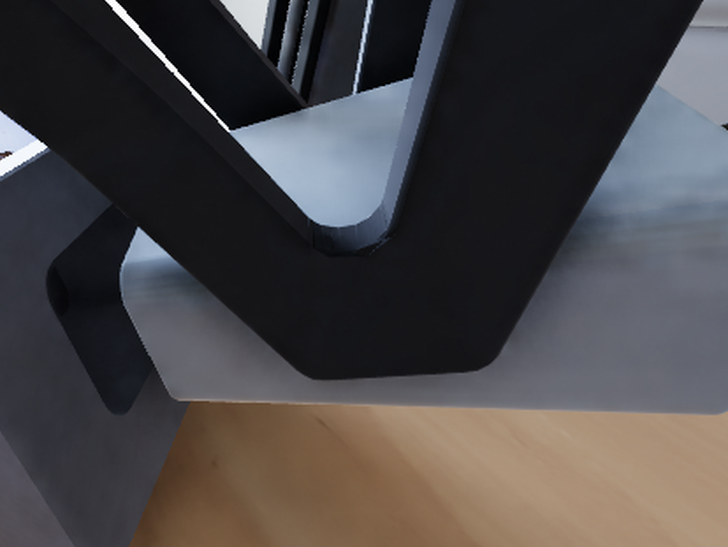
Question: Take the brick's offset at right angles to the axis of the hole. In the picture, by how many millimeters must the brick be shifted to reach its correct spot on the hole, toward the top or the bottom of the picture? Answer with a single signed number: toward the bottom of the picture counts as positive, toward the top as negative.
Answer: +1.7 mm
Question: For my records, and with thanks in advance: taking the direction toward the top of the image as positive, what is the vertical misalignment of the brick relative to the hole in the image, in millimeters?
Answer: +1.7 mm
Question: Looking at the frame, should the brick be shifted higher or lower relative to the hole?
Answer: Lower
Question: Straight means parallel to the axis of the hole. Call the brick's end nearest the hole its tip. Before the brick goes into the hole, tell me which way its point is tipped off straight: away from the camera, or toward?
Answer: Toward
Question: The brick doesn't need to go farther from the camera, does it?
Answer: No, it doesn't.
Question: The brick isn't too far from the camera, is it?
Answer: Yes, it is.
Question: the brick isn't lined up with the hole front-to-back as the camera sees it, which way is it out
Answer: back, away from the camera
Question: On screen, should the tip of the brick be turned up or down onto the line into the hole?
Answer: down
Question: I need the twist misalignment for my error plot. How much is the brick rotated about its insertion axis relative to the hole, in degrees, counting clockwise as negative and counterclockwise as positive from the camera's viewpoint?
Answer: 9.9°
